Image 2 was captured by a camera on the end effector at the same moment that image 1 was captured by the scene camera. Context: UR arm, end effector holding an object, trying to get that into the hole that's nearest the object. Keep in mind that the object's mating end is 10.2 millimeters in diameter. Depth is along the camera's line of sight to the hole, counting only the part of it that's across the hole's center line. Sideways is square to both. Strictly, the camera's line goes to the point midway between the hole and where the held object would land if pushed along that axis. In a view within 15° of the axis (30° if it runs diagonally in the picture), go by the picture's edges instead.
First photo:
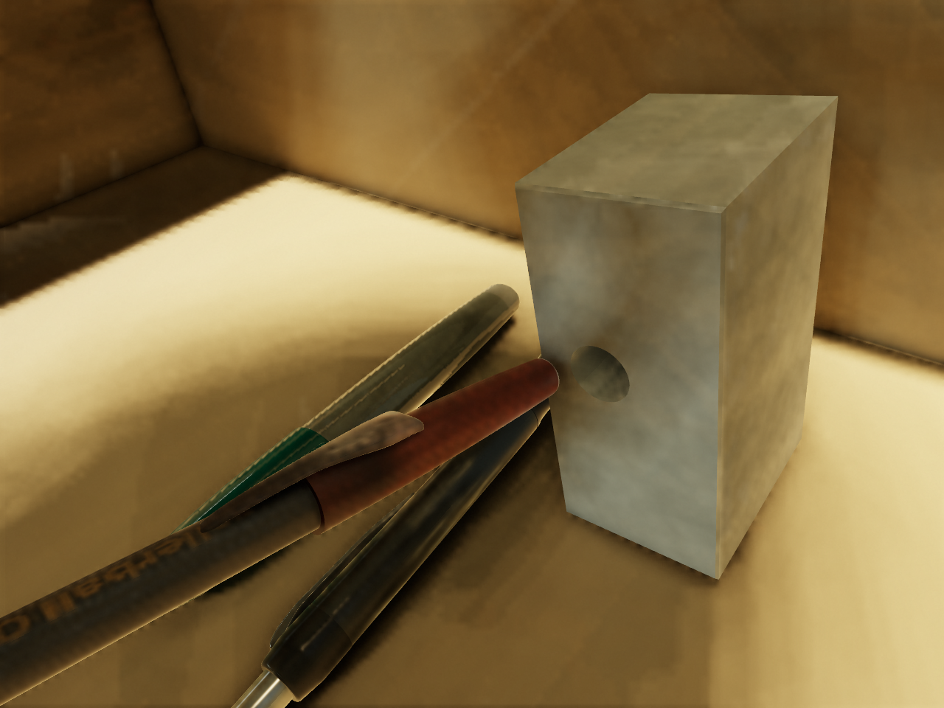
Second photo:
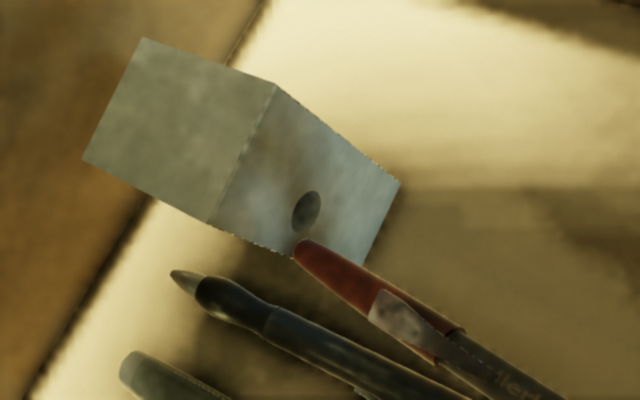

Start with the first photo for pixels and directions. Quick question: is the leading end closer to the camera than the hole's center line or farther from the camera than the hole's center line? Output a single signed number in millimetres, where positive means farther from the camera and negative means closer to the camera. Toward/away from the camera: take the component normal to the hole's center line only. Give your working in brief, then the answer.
The first photo: leading end at [545, 375], hole at [599, 374]
The second photo: leading end at [303, 250], hole at [306, 212]
Let g be the gap along the axis, d the offset away from the first photo's camera, and s the offset to the right in the first photo
s ≈ -7.2 mm
In the first photo it looks 7.3 mm out along the axis: 0.75 g + 0.66 d + 0.02 s = 7.3
In the second photo it looks 10.0 mm across the axis (down is positive): 0.65 d - 0.76 s = 10.0
Solving: g = 3.8 mm, d = 7.0 mm
So: 7.0
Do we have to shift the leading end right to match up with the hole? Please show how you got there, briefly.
Leading end at [545, 375], hole at [599, 374]
Gap along the axis ≈ 3.9 mm
Pushed straight in, it lands at [556, 365]
Its miss has a component of 37.0 px left
Scale that way ≈ 5.12 px/mm
Offset = 37.0 / 5.12 = 7.2 mm
So: yes
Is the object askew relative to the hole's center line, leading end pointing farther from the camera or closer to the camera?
farther
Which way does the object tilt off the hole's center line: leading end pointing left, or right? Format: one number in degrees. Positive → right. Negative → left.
12
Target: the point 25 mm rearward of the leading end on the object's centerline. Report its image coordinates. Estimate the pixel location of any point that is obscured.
[453, 423]
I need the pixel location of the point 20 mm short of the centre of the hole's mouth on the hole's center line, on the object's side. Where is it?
[539, 437]
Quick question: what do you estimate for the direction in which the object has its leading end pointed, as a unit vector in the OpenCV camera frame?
[0.71, -0.32, 0.63]
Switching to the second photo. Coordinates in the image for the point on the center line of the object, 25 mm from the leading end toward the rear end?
[362, 289]
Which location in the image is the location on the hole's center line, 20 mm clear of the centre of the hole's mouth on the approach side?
[363, 238]
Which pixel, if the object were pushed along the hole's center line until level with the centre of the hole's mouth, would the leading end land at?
[292, 245]
